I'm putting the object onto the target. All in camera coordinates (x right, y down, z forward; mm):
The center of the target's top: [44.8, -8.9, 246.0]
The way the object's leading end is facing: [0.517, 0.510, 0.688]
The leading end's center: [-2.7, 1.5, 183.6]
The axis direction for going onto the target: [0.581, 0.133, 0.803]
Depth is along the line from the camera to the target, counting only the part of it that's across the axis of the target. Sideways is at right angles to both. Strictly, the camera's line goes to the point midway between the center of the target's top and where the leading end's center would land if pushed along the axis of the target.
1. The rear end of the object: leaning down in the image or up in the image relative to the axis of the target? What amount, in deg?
Up, 22°
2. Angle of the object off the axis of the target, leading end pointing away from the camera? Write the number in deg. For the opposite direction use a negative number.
-7
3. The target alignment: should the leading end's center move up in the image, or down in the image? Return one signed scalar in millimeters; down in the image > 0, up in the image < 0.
-20
